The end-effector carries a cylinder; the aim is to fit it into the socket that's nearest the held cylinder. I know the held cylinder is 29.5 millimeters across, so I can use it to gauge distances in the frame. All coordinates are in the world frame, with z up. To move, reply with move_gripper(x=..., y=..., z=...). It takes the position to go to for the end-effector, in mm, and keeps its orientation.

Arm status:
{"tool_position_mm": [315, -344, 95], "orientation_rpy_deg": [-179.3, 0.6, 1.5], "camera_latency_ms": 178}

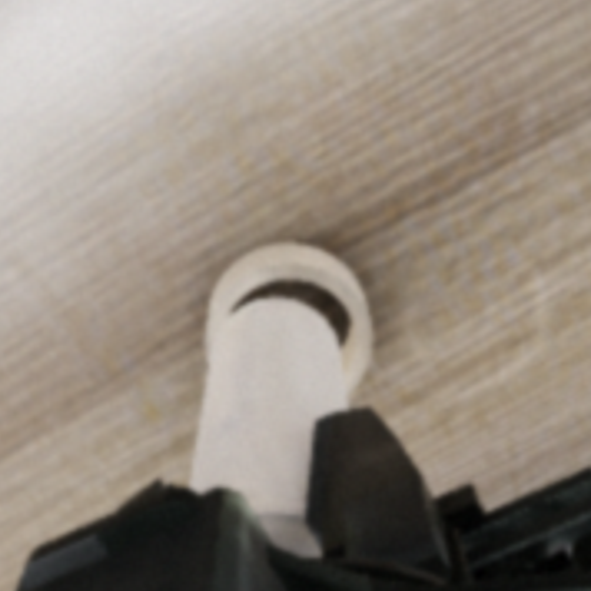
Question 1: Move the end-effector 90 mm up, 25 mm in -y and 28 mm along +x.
move_gripper(x=343, y=-369, z=185)
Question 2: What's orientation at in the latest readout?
[-179.3, 0.6, 1.5]
